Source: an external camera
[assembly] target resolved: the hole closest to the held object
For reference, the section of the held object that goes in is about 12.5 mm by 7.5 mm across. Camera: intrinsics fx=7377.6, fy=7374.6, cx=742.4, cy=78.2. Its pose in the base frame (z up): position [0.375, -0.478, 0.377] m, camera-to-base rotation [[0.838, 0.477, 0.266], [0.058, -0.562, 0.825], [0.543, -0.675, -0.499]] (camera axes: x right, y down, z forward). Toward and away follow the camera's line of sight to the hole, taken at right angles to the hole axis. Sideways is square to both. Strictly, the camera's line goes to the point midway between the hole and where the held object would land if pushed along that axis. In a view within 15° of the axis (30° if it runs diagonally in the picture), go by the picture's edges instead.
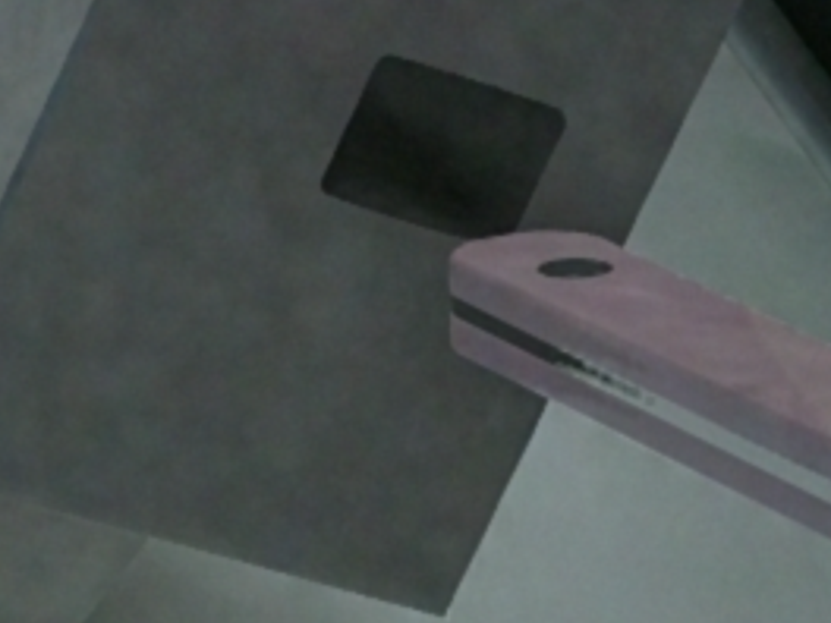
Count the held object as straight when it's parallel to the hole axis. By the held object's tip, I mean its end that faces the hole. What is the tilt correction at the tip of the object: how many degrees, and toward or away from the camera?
5.3° toward the camera
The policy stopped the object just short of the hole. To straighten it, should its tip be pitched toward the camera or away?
Its tip should be pitched toward the camera.
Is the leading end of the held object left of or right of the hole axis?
Left
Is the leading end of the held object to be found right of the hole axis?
No
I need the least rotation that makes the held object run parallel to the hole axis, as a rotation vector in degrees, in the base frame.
[12, 4, 0]
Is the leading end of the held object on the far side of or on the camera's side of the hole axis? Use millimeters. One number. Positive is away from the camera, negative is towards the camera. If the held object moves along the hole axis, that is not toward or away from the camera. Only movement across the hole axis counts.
1
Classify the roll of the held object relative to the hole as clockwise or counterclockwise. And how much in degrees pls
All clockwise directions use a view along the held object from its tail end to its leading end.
23.2° counterclockwise
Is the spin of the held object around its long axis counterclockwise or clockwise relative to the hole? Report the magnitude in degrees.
23.2° counterclockwise
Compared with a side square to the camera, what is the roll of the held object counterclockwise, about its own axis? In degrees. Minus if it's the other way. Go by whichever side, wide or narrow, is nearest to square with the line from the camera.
31.1
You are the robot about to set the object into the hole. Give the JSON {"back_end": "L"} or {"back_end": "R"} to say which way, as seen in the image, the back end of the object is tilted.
{"back_end": "R"}
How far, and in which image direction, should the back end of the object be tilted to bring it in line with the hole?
11.0° to the left
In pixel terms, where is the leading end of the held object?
[501, 281]
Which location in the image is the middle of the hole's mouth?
[444, 152]
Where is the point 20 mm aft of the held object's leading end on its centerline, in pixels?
[628, 343]
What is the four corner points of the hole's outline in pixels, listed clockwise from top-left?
[382, 49], [572, 111], [505, 252], [314, 193]
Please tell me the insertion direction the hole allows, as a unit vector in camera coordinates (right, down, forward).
[-0.40, -0.39, 0.83]
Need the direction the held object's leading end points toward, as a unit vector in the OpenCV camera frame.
[-0.48, -0.20, 0.85]
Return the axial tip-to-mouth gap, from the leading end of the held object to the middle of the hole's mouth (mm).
16
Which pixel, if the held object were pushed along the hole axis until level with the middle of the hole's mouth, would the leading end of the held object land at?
[422, 193]
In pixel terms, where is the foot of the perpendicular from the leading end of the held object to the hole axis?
[523, 239]
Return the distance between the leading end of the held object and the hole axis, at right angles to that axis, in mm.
4
